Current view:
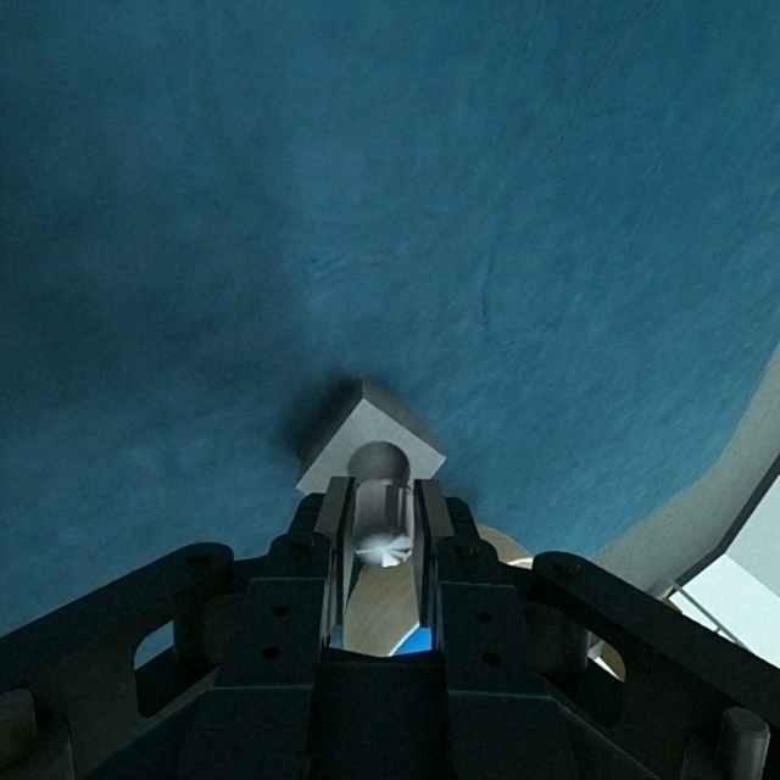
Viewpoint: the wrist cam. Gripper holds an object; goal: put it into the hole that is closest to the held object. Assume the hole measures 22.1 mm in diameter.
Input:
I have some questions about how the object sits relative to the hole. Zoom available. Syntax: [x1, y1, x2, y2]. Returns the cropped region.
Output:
[260, 360, 490, 590]
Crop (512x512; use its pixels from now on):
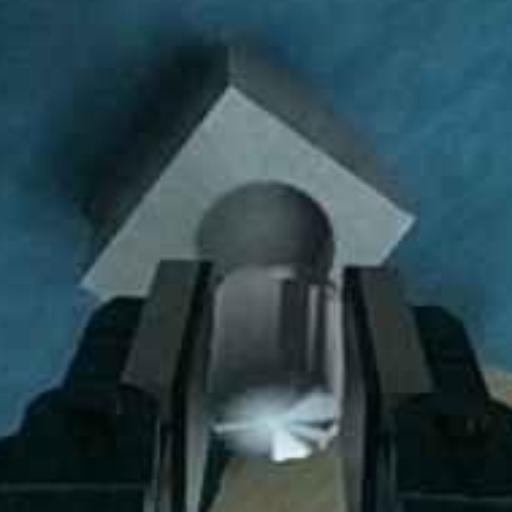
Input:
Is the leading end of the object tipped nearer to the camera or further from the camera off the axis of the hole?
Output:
nearer
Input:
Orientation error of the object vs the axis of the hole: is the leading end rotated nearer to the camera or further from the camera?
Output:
nearer
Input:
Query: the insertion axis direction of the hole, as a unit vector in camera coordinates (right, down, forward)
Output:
[-0.05, -0.20, 0.98]
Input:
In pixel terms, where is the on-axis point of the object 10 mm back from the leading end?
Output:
(276,369)
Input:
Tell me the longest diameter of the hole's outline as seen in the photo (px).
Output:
142
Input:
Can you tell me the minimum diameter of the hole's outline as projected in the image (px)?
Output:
133
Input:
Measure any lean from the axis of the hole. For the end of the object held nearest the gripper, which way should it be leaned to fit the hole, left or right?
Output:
right
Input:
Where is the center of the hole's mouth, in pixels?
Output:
(264,248)
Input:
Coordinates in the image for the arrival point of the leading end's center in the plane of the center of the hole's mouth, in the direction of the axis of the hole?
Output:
(267,220)
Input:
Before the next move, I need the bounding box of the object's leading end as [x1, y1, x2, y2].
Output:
[212, 260, 345, 357]
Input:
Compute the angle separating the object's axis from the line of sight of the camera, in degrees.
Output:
44.7
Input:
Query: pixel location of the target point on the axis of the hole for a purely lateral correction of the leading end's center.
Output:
(274,344)
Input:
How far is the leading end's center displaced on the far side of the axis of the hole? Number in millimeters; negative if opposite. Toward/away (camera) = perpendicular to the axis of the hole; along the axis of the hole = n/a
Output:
-4.6
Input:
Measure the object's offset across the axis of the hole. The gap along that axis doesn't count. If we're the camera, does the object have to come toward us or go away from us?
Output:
away from us
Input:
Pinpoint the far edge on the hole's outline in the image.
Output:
(271,314)
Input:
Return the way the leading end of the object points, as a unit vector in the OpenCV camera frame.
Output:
[0.02, -0.55, 0.83]
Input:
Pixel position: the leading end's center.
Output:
(278,310)
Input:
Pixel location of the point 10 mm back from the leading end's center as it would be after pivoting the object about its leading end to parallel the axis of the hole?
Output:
(282,342)
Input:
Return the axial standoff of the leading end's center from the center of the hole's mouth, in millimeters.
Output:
36.0
